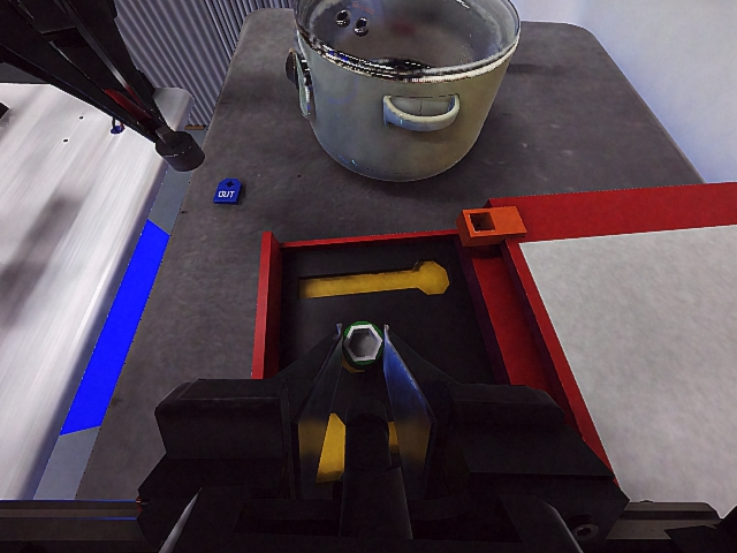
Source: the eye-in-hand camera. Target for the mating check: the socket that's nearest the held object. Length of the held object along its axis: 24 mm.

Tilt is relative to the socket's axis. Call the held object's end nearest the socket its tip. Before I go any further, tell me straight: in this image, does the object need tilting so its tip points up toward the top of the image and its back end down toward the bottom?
Yes

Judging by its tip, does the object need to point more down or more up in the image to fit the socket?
up

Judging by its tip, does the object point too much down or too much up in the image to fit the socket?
down

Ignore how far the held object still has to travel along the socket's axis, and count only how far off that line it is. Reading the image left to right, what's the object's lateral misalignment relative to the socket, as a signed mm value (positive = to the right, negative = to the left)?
+3.0 mm

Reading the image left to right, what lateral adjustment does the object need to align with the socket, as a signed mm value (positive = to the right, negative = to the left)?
-3.0 mm

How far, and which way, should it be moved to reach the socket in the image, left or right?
3.0 mm left
